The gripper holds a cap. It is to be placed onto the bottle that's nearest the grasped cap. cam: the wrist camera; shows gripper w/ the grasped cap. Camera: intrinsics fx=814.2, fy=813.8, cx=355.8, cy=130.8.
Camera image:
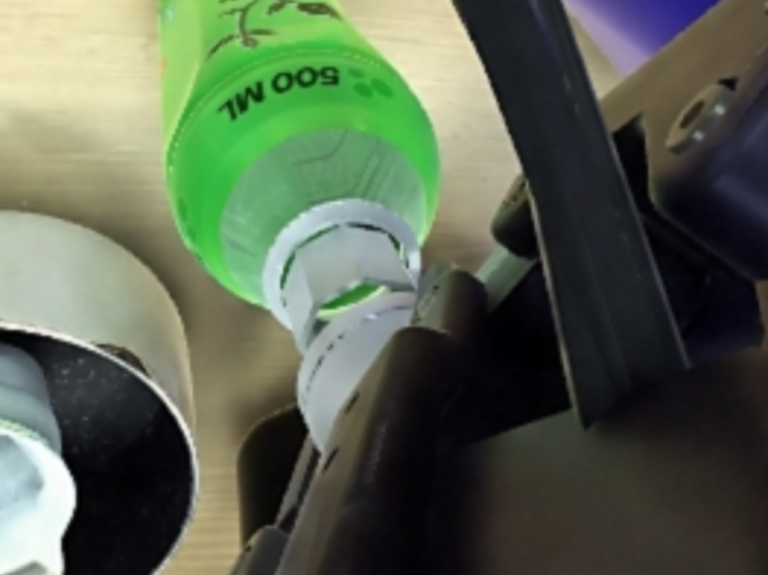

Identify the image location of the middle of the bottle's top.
[366, 334]
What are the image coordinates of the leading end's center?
[380, 369]
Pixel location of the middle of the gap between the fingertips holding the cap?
[421, 378]
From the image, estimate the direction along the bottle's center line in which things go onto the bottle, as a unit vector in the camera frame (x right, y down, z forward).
[-0.23, -0.41, 0.88]
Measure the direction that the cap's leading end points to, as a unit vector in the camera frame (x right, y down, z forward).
[-0.37, -0.34, 0.86]
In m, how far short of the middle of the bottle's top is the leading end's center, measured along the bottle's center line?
0.0086 m
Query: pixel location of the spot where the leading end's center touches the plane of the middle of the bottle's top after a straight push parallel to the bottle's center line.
[367, 336]
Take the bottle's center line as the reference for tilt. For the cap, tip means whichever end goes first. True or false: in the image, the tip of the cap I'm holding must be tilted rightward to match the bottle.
True
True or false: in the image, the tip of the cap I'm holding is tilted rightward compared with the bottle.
False
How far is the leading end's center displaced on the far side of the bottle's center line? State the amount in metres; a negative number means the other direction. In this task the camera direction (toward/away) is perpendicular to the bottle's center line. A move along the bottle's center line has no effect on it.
0.0006
